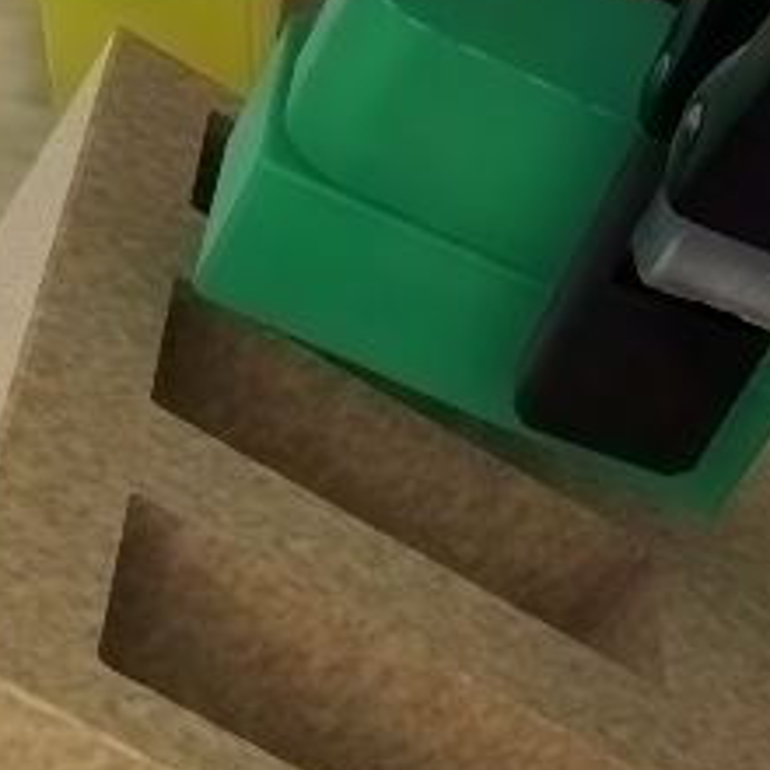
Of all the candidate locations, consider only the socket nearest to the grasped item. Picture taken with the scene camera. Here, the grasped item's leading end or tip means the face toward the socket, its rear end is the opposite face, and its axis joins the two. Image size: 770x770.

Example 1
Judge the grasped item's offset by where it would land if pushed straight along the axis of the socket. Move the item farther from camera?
No
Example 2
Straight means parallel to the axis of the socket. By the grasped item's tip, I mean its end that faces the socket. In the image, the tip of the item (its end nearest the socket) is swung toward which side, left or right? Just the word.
right
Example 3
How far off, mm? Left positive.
5 mm
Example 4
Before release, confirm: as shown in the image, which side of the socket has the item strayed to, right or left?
Left
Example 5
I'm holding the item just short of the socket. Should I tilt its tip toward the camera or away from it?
Toward the camera.
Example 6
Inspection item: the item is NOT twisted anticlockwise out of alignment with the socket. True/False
False
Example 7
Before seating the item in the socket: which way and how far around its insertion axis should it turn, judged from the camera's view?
clockwise 2°
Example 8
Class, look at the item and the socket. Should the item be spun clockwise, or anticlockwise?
clockwise
